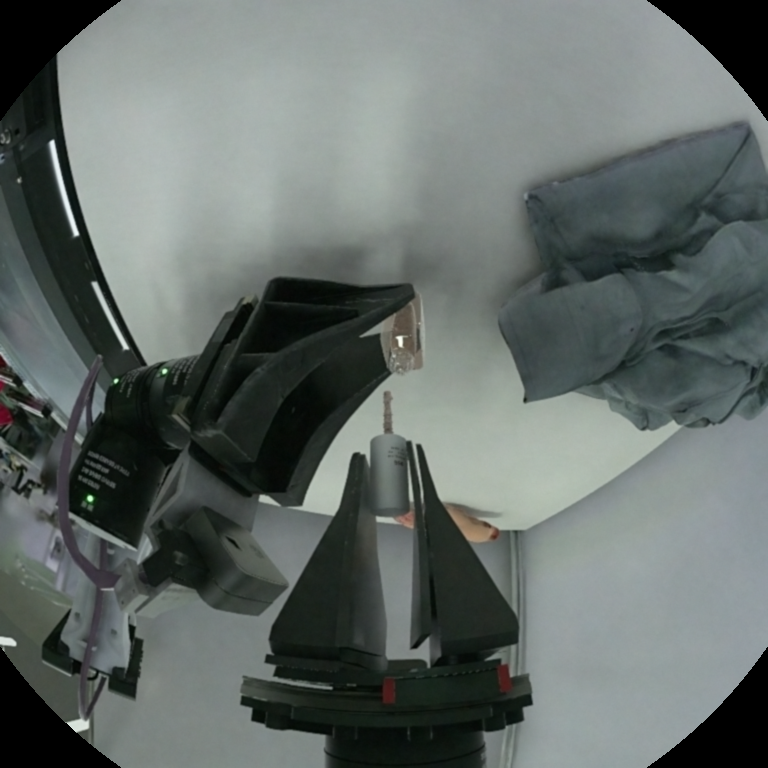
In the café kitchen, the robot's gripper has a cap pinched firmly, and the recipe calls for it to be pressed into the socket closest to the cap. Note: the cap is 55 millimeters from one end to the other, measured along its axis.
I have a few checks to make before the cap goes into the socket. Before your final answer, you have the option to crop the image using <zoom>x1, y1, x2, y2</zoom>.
<zoom>310, 340, 450, 480</zoom>
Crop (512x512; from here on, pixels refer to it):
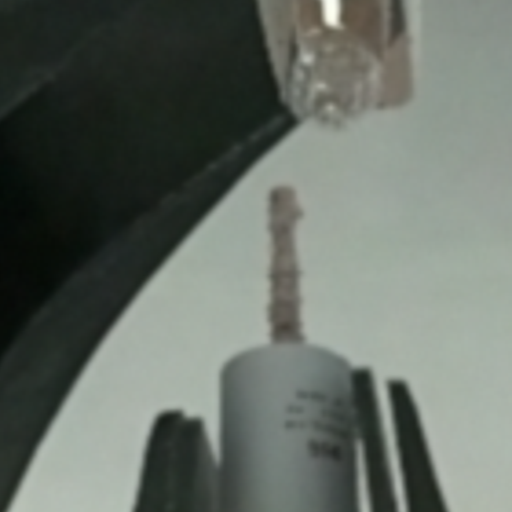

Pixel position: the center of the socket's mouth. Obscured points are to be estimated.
[334, 109]

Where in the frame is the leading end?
[283, 188]

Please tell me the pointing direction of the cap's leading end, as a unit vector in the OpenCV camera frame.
[-0.01, -0.79, 0.62]

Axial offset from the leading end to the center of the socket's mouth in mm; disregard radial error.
15 mm

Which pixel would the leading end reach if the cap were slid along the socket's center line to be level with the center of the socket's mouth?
[292, 95]

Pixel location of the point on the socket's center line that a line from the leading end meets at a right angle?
[327, 202]

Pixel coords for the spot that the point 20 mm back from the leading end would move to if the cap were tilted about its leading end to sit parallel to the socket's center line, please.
[269, 330]

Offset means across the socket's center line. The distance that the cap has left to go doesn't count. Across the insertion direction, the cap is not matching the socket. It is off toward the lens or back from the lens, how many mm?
Toward the lens, 2 mm.

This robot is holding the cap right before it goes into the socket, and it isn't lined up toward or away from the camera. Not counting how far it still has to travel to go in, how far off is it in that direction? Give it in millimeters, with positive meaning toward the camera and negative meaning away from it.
+2 mm

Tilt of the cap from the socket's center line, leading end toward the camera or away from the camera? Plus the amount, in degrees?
1° toward

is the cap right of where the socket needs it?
no

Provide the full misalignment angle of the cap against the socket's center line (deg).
6
